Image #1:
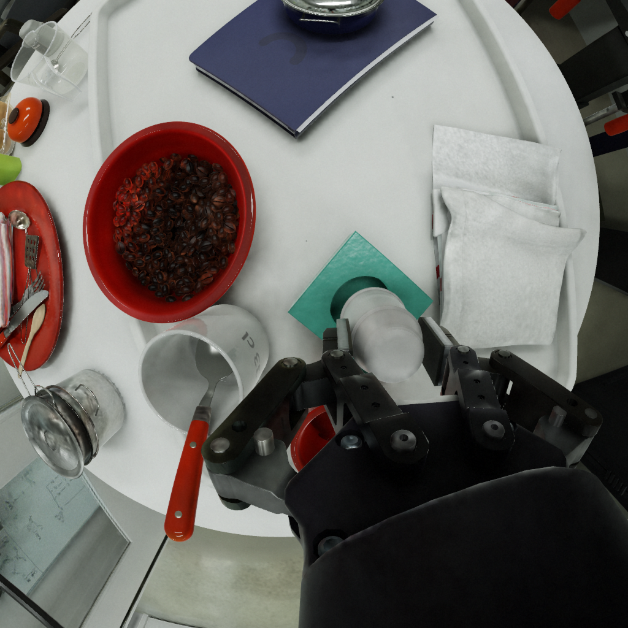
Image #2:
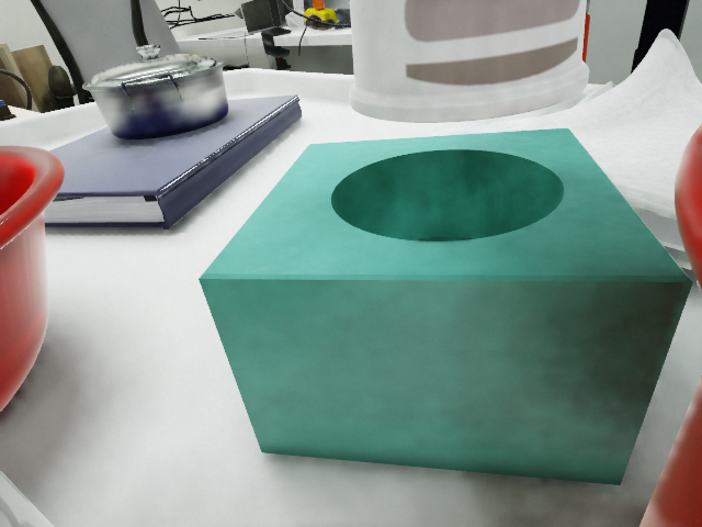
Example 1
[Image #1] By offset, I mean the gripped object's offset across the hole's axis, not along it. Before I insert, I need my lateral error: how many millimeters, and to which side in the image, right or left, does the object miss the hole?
3 mm, right
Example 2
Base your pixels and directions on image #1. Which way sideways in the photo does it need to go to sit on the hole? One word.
left
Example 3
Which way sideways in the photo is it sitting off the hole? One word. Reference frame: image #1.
right
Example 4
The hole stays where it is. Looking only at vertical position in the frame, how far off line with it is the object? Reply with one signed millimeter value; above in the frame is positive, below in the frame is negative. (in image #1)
-3 mm
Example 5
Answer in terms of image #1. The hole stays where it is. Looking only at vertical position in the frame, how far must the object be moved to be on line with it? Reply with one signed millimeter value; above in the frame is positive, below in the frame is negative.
+3 mm
